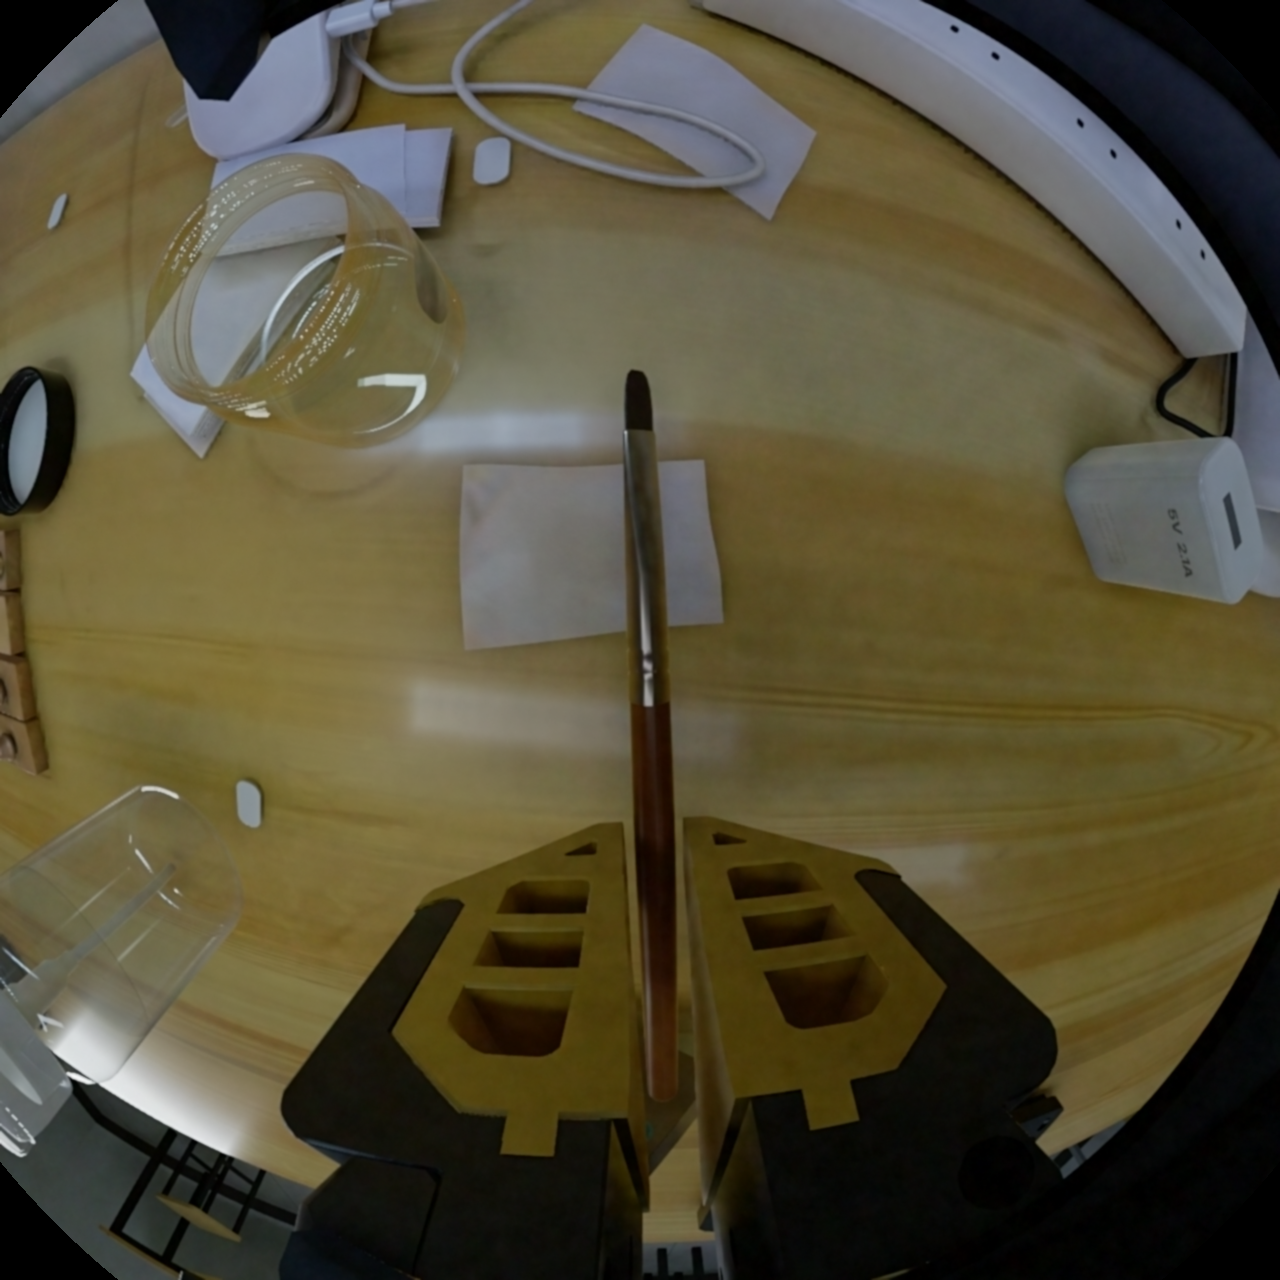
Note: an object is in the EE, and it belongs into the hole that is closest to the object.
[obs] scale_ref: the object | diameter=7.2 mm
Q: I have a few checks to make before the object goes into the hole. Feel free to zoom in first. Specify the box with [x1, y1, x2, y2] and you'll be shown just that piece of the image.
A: [580, 1030, 720, 1170]
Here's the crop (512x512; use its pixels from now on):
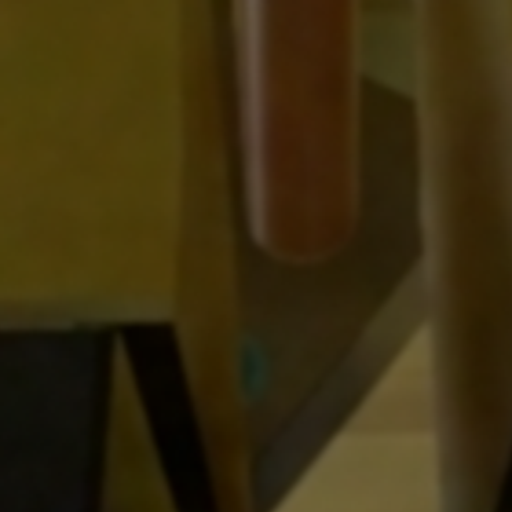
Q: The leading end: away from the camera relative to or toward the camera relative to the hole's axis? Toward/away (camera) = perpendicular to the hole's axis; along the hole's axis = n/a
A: away
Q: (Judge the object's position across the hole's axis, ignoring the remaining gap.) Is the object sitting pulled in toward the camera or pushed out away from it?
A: Pushed out away from the camera, 3 mm.
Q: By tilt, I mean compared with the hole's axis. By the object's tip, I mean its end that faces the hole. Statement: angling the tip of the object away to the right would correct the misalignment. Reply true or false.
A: false
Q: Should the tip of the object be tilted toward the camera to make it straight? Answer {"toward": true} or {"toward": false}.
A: {"toward": true}
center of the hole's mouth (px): (201, 368)
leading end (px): (303, 231)
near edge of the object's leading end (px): (293, 270)
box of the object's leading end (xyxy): [253, 193, 352, 271]
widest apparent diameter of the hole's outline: 115 px
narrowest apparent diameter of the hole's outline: 88 px
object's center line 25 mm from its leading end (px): (297, 40)
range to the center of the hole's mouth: 17.2 cm
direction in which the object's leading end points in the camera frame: [0.04, 0.97, 0.25]
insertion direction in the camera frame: [-0.12, 0.97, 0.20]
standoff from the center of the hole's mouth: 19 mm
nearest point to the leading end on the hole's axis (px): (232, 245)
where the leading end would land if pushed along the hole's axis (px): (266, 355)
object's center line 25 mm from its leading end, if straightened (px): (360, 24)
